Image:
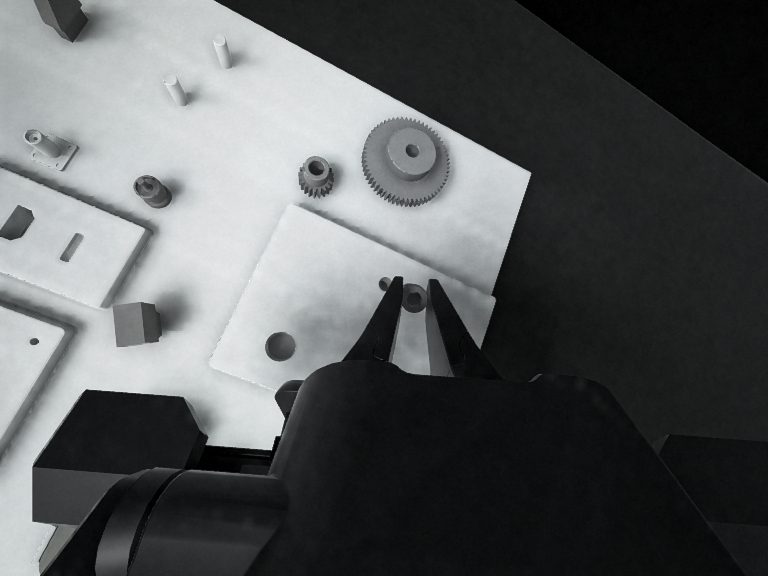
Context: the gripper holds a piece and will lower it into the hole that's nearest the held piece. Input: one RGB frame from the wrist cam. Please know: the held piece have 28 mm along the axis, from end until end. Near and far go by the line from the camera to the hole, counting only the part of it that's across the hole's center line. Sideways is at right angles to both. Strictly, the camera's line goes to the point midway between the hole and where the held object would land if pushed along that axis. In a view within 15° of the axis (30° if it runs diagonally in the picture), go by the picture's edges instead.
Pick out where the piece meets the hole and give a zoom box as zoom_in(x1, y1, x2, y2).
zoom_in(370, 240, 470, 340)
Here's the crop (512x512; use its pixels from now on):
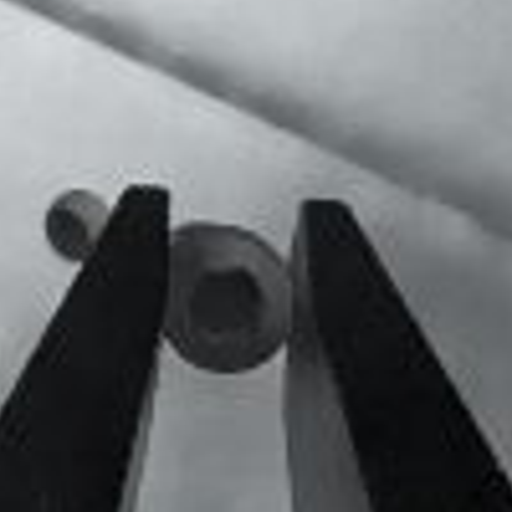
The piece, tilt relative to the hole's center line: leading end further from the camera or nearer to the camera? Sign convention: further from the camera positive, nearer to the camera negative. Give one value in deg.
18
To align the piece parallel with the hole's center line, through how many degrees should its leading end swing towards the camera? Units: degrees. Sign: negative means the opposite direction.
18
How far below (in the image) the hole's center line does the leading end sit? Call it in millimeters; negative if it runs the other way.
9.3
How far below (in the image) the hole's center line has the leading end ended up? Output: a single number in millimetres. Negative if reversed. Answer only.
9.3
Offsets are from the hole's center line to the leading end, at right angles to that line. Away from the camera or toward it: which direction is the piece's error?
Away from the camera.
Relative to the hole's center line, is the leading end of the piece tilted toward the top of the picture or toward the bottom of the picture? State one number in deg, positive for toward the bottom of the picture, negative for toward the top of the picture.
-9
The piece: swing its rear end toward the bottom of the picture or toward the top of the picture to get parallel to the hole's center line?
up
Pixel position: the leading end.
(198, 256)
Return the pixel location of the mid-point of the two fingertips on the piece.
(218, 228)
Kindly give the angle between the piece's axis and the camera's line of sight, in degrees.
11°
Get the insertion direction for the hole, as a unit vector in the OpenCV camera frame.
[-0.22, 0.13, 0.97]
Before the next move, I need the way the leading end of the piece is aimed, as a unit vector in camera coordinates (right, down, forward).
[-0.02, -0.15, 0.99]
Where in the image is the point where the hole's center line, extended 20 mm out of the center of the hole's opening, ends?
(121, 200)
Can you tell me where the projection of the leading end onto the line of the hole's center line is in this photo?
(145, 185)
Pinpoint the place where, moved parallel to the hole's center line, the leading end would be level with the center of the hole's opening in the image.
(126, 287)
